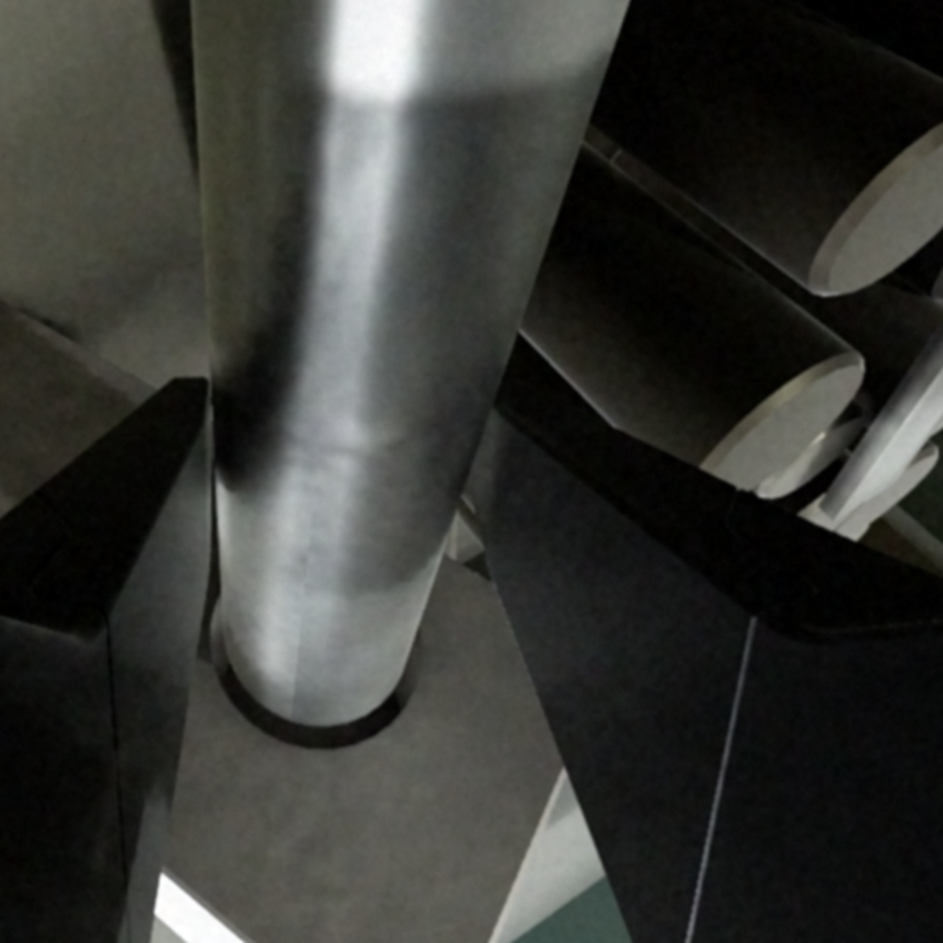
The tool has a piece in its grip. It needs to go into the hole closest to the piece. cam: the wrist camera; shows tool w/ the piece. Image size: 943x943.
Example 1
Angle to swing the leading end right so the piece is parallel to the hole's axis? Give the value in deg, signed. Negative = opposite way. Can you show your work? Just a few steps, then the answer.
Leading end at (315, 630)
50 mm back along its center line: (337, 465)
If it were straight, that would be at (332, 446)
The difference has a component of 6.5 px right
At about 8.71 px/mm, that's 6.5 / 8.71 = 0.7 mm
Its back end leans asin(0.7 / 50) = 1° that way, so its leading end points left
Answer: 1
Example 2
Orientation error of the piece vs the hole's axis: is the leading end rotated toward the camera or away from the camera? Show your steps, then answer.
Leading end at (315, 630)
50 mm back along its center line: (337, 465)
If it were straight, that would be at (332, 446)
The difference has a component of 18.1 px toward the camera
At about 7.32 px/mm, that's 18.1 / 7.32 = 2.5 mm
Its back end leans asin(2.5 / 50) = 3° that way, so its leading end points away from the camera
Answer: Away
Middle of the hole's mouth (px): (315, 636)
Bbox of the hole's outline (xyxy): [210, 540, 421, 749]
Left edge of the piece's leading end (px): (224, 616)
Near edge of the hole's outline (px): (304, 748)
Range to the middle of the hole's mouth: 16.1 cm
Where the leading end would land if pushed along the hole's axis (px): (314, 634)
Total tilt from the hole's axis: 3°
